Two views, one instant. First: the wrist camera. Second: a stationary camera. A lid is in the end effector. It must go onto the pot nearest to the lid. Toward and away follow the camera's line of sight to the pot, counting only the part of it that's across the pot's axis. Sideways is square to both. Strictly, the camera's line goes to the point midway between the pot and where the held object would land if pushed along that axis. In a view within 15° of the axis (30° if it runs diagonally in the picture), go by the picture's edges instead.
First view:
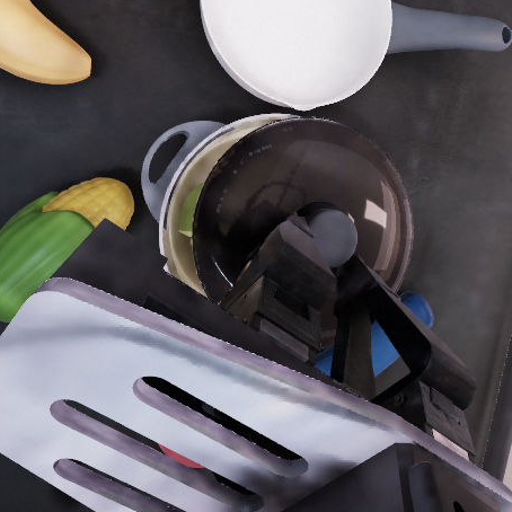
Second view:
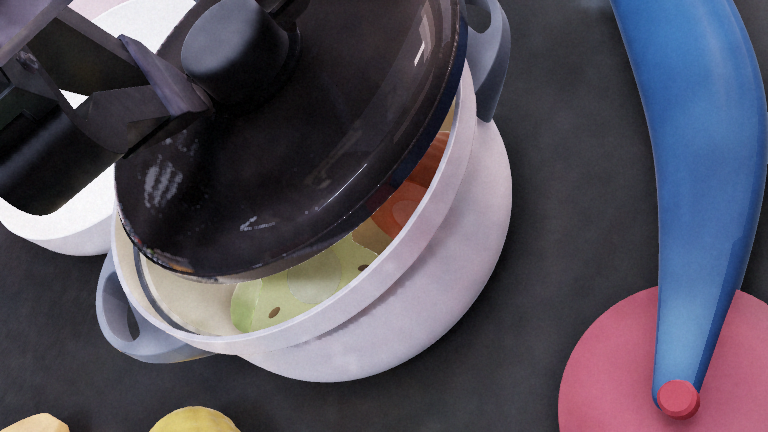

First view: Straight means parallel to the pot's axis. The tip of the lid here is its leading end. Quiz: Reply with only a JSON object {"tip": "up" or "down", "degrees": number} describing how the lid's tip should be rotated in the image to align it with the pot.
{"tip": "up", "degrees": 2}
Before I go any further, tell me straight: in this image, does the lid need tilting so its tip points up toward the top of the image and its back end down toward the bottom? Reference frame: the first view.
Yes
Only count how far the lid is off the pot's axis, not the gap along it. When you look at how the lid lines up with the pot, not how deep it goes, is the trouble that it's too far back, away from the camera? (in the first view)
Yes
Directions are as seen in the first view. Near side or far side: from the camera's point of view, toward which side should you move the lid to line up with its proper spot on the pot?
Near side
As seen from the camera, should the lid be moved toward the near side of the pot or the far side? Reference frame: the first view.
near
